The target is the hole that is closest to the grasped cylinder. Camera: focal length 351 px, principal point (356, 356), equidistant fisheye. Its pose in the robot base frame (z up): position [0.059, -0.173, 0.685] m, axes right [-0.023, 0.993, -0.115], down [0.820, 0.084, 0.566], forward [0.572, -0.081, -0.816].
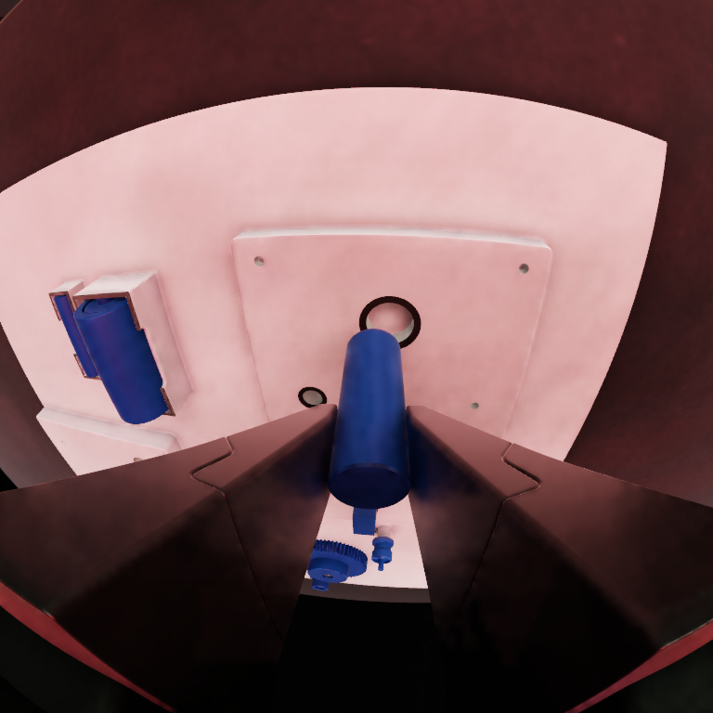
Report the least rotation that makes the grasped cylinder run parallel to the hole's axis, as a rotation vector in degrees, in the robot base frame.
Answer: [3, 0, 0]
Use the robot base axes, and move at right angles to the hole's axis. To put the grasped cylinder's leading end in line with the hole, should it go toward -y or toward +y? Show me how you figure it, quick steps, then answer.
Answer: Move to the right ≈ 4.5 mm, along [0.02, 1.00, 0.00]
Move further from the camera ≈ 2.3 mm, along [1.00, -0.02, 0.00]
y: 4.5 × 1.0 + 2.3 × -0.02 = 4.5 mm
So: +y
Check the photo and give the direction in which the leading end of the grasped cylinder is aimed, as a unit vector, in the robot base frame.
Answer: [0.00, -0.06, -1.00]
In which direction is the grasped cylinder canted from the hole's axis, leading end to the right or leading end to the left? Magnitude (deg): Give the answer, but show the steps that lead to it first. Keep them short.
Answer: Leading end at (373, 351)
30 mm back along its center line: (371, 422)
If it were straight, that would be at (363, 422)
The difference has a component of 7.7 px to the right
At about 4.27 px/mm, that's 7.7 / 4.27 = 1.8 mm
Its back end leans asin(1.8 / 30) = 3° that way, so its leading end points to the left
So: 3 degrees left
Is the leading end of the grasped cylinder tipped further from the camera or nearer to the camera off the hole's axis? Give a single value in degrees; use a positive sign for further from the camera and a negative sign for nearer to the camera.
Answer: 0
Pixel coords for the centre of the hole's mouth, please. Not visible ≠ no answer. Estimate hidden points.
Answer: (389, 324)
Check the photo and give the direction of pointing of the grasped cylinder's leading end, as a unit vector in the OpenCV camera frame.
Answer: [0.05, -0.57, 0.82]
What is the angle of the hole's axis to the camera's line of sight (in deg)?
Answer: 29
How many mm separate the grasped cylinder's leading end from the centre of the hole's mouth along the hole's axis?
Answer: 21.6 mm
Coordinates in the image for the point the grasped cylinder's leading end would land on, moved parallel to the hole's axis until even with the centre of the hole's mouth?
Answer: (378, 317)
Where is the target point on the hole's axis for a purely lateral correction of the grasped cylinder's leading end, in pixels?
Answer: (387, 359)
